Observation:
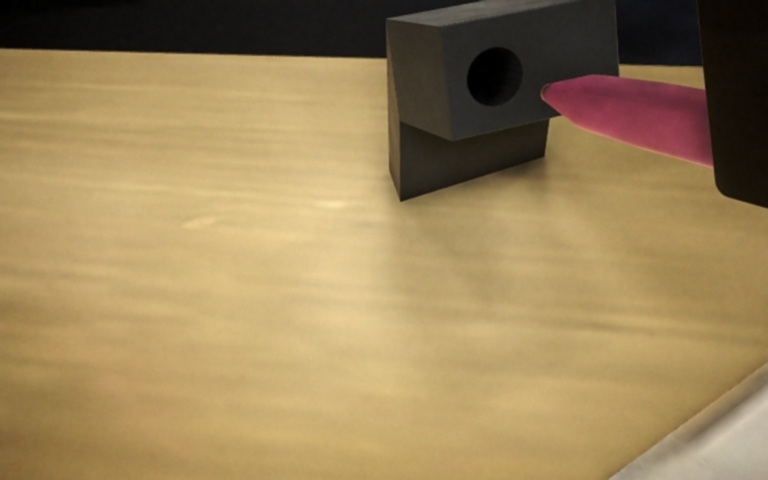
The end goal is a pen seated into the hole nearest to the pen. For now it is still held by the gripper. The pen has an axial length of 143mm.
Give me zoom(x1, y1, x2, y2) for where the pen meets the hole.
zoom(420, 0, 690, 270)
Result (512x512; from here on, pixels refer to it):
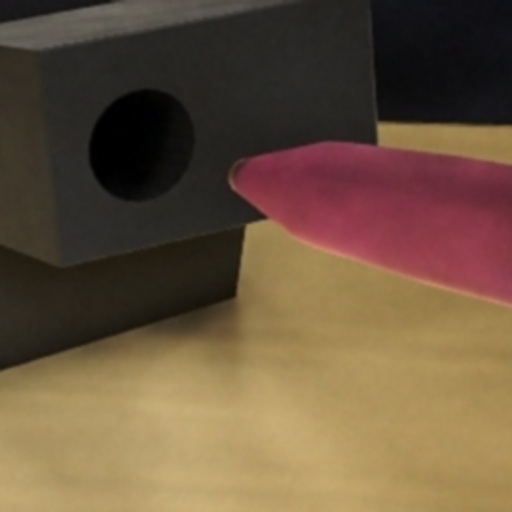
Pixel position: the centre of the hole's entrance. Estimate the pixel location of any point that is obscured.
[142, 145]
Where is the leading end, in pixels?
[239, 174]
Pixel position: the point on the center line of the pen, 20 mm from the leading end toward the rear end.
[373, 204]
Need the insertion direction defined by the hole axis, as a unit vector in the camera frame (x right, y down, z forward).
[-0.36, -0.25, 0.90]
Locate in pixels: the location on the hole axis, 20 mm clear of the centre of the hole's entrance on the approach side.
[241, 168]
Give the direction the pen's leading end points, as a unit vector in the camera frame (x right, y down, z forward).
[-0.43, -0.26, 0.87]
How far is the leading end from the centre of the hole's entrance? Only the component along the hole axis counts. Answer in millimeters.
20.2 mm
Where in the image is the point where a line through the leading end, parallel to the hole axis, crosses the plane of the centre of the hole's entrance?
[139, 150]
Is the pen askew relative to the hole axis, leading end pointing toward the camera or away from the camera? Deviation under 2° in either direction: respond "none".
Toward
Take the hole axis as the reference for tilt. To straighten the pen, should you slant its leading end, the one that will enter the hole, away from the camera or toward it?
away
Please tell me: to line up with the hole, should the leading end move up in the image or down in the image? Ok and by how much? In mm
0.6 mm up
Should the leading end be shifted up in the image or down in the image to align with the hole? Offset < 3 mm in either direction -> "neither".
neither
